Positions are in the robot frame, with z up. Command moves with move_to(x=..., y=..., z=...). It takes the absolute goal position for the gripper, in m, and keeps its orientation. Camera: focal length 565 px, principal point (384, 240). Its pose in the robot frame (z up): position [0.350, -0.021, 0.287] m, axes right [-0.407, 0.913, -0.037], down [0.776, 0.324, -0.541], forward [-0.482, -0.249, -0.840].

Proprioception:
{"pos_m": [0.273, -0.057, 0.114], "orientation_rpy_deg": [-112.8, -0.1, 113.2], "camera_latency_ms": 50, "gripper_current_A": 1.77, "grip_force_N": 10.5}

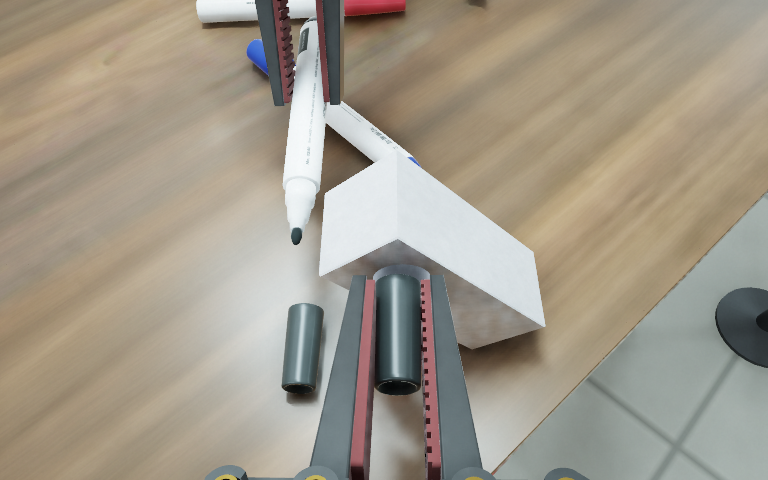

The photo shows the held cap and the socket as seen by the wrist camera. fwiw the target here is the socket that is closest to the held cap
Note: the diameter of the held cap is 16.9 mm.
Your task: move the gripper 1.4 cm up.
move_to(x=0.273, y=-0.057, z=0.128)
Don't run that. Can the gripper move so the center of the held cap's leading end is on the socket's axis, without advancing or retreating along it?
move_to(x=0.272, y=-0.056, z=0.112)
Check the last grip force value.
10.5 N
